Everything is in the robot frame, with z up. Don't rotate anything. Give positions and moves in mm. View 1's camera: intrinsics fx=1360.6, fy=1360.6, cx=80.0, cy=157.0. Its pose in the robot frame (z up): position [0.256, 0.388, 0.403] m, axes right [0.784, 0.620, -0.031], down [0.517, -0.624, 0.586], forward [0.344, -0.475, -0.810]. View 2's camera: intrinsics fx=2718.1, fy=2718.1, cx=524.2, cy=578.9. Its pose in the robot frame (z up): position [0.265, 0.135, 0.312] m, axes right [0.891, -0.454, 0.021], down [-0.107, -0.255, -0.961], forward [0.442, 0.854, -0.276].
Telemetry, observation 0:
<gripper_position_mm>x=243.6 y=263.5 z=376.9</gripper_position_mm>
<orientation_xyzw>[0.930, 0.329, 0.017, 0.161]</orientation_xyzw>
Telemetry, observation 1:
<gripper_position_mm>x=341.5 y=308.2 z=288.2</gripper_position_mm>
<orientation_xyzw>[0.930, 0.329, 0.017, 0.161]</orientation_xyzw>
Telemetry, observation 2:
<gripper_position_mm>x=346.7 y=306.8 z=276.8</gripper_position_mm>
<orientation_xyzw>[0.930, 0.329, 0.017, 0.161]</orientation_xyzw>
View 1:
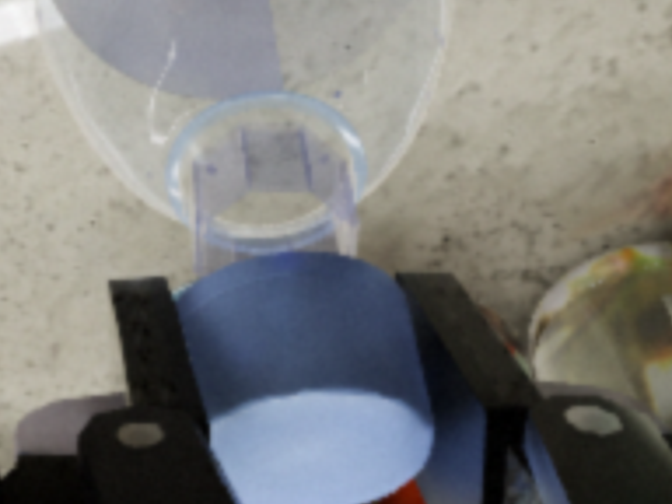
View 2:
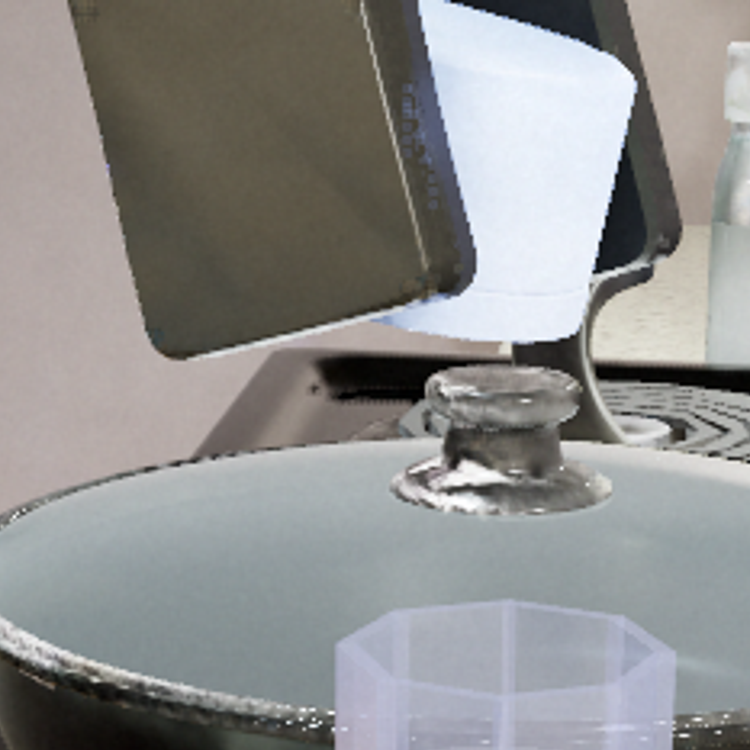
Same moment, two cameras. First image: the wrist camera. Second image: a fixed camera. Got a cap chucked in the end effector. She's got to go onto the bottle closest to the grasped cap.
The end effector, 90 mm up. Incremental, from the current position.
x=0.0 y=0.0 z=90.0
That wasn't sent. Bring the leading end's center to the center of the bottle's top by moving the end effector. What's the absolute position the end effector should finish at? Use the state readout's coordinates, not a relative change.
x=354.4 y=300.2 z=250.0
